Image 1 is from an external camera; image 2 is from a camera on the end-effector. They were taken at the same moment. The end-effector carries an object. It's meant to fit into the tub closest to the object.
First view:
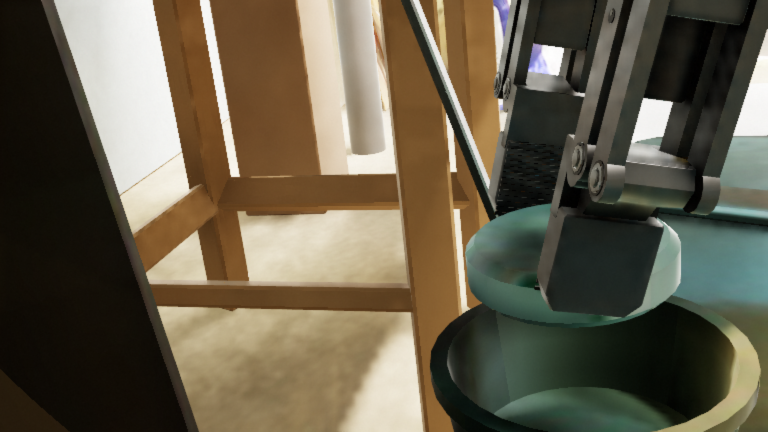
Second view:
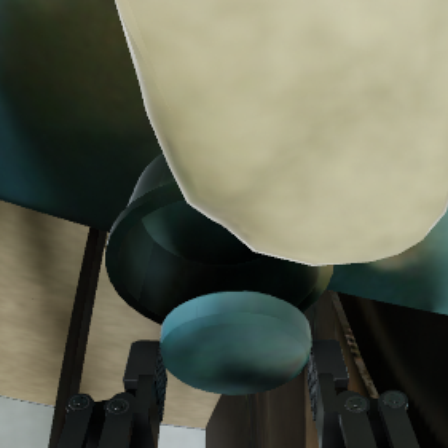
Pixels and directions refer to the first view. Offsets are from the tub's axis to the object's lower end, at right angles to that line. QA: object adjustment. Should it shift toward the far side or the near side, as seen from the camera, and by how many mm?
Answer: Far side, 5.8 mm
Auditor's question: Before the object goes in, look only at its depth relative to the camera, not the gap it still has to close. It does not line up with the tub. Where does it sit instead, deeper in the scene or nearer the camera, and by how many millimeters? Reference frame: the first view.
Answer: Nearer the camera, 5.8 mm
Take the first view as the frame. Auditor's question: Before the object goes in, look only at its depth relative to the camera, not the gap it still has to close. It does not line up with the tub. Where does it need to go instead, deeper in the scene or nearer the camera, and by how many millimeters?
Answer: Deeper in the scene, 5.8 mm
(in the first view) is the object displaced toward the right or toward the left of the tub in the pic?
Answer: toward the left
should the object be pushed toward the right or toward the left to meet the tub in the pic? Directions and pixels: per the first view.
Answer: toward the right
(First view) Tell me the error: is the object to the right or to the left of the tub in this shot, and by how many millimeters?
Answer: To the left, 2.9 millimeters
